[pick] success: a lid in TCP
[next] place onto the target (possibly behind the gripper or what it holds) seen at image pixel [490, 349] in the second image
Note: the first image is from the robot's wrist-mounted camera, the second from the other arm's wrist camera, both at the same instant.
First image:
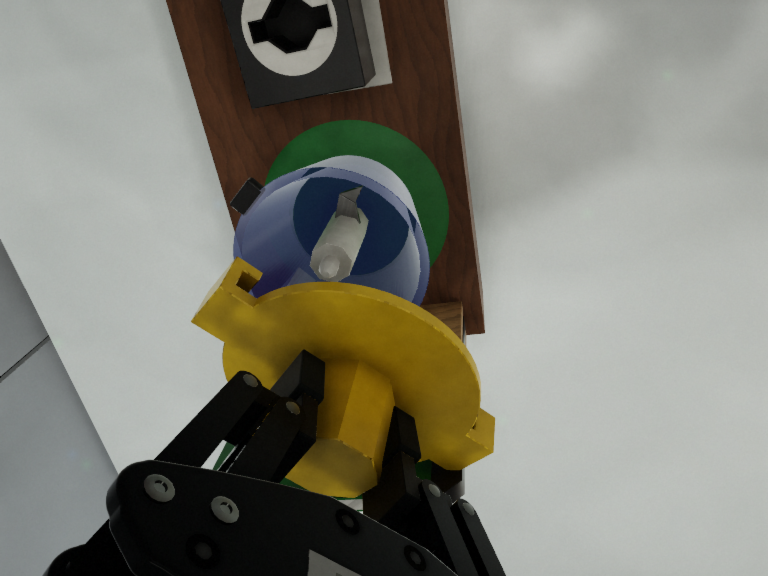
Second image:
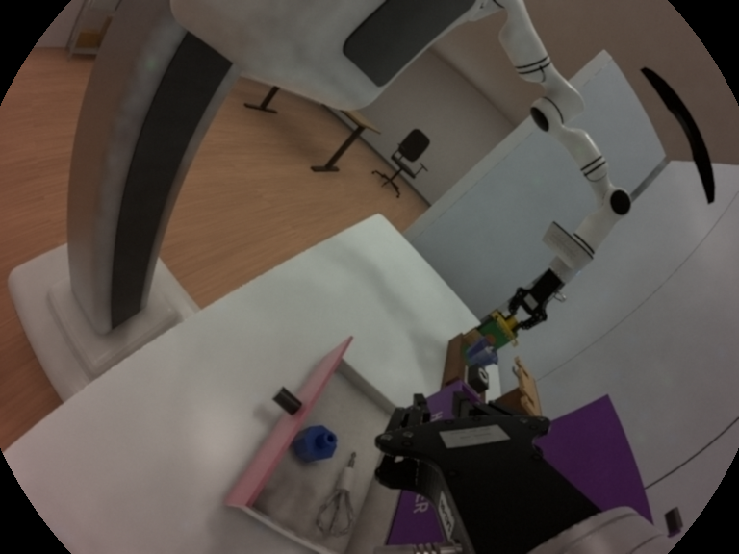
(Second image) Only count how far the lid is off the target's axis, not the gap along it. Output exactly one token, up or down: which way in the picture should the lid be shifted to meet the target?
down
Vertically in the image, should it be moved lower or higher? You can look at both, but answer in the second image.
Lower
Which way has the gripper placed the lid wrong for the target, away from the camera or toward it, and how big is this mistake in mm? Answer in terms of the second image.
Away from the camera, 1.6 mm.
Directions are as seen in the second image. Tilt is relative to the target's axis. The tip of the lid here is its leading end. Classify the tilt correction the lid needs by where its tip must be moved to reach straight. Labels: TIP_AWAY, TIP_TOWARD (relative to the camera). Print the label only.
TIP_AWAY
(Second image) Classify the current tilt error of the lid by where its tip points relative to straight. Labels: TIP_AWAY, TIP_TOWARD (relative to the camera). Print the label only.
TIP_TOWARD
